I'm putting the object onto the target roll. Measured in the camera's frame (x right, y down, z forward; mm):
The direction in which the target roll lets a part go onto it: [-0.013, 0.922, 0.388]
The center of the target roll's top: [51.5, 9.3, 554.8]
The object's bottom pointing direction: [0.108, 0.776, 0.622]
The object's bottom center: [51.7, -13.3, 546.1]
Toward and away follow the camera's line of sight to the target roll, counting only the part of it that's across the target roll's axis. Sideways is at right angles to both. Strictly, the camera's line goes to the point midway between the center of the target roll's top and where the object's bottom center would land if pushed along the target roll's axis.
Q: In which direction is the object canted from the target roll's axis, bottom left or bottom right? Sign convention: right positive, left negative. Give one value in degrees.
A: 5.2
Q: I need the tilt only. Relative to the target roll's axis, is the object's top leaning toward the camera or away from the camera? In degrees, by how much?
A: Toward, 16.5 deg
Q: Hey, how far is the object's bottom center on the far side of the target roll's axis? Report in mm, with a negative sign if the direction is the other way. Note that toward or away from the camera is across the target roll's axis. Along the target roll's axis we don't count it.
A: 0.7
